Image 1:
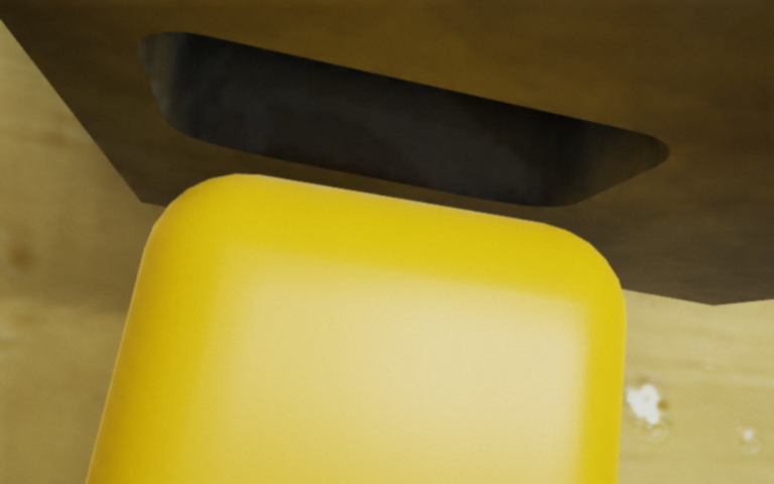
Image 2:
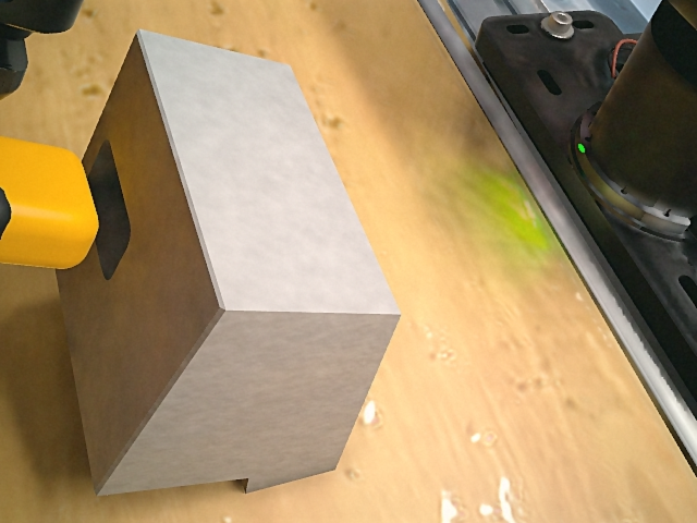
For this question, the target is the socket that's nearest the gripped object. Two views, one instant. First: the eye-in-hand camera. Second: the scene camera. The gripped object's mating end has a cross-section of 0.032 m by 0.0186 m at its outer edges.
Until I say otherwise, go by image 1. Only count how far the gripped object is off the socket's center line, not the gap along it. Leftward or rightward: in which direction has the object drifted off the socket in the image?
Rightward
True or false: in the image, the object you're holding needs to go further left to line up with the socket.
True
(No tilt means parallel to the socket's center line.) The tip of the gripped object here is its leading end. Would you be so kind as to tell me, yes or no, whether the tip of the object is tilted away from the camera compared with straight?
Yes
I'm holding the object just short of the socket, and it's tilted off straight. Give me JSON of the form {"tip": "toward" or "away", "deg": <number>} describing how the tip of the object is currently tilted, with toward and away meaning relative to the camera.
{"tip": "away", "deg": 3}
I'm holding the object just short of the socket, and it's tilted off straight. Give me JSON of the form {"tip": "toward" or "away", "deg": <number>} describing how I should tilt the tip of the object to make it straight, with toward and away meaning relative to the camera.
{"tip": "toward", "deg": 3}
